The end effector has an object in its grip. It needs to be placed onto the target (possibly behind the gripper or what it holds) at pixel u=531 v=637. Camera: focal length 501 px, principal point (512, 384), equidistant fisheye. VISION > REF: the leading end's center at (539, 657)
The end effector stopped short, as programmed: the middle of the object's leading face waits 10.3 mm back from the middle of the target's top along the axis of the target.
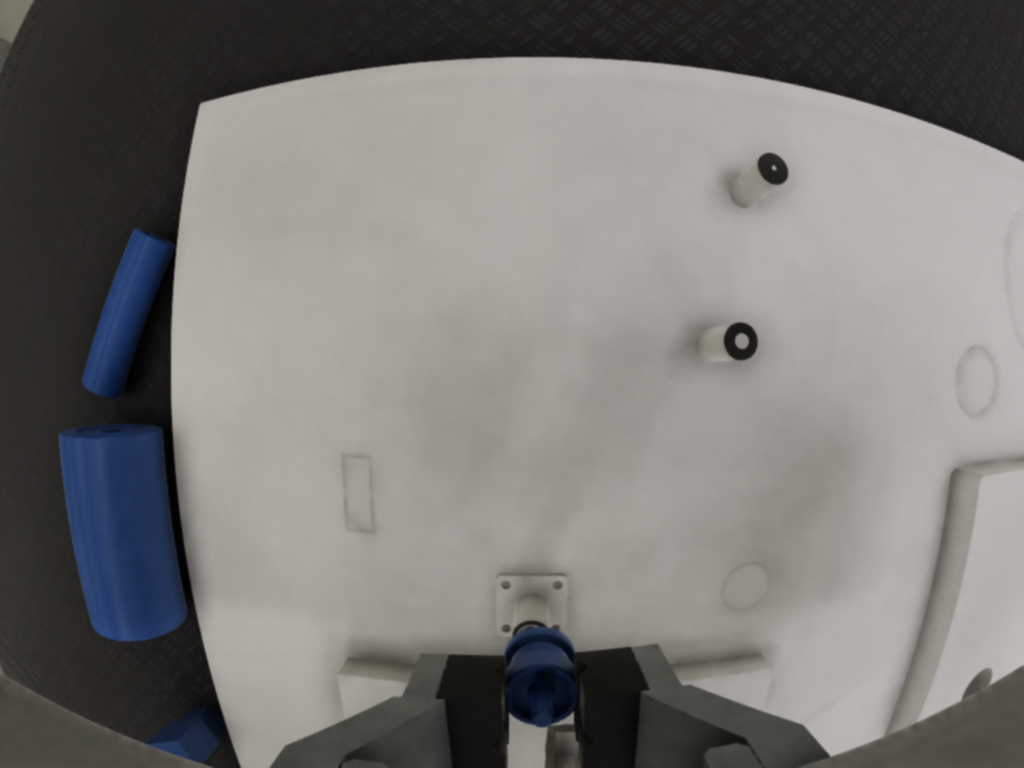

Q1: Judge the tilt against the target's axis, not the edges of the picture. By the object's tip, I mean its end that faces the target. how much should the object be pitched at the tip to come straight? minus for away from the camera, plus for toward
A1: +4°

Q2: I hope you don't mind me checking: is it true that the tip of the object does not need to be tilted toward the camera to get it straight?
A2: No

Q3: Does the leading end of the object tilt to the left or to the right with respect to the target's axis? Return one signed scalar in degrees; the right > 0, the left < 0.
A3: -1

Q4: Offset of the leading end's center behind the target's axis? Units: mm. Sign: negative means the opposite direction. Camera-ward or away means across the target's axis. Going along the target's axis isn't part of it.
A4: -1

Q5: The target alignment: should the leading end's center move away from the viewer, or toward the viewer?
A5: away

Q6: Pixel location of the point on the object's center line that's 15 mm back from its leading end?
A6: (541, 696)

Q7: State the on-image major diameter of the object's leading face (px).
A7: 73

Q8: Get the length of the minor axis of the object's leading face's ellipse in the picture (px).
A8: 61

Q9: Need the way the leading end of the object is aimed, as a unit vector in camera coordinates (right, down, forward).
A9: [0.03, 0.05, 1.00]

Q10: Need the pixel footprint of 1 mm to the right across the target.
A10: 4.6

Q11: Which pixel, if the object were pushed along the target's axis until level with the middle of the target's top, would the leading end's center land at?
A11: (538, 632)

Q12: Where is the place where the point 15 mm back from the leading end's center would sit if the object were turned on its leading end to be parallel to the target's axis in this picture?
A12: (540, 701)
